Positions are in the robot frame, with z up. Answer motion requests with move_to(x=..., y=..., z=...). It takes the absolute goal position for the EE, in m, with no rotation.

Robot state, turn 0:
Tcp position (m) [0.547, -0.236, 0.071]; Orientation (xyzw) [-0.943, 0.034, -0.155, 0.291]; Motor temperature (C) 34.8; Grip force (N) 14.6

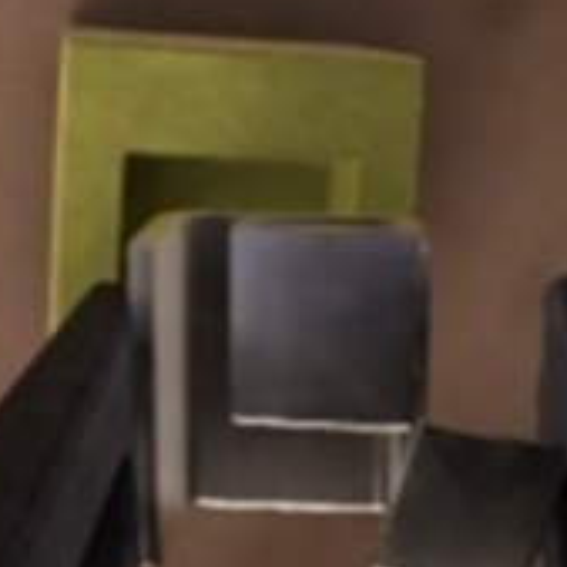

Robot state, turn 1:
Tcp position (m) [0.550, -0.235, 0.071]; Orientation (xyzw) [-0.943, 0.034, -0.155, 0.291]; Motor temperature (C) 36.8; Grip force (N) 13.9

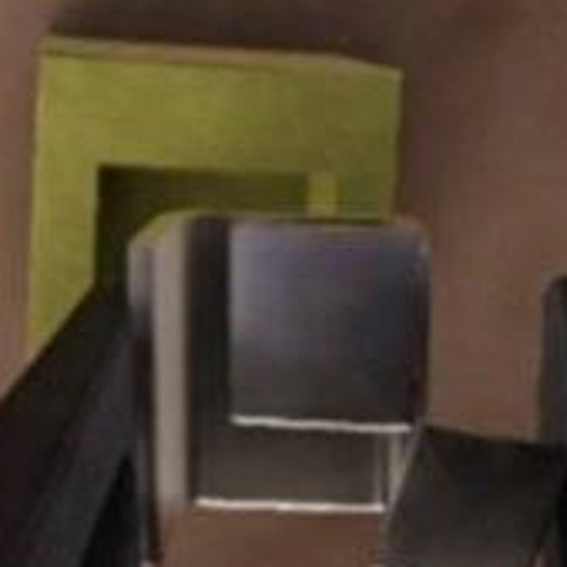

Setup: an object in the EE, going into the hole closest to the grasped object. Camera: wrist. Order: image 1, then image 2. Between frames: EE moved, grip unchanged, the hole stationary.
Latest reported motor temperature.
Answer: 36.8 C
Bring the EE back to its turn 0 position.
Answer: move_to(x=0.547, y=-0.236, z=0.071)
